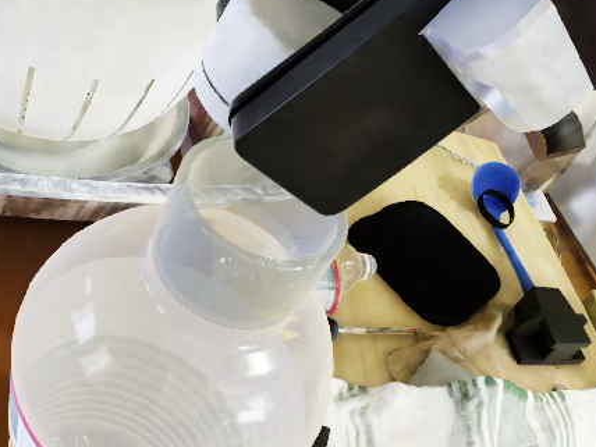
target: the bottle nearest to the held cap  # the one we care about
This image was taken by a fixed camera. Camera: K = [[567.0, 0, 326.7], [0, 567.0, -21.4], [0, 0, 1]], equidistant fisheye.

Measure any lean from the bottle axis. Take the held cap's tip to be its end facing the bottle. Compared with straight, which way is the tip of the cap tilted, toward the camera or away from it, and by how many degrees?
Toward the camera, 3°

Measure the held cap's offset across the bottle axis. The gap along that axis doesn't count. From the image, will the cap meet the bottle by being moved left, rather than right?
No

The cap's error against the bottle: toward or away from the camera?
Away

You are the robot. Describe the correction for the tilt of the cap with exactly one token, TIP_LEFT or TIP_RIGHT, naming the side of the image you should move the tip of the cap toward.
TIP_RIGHT
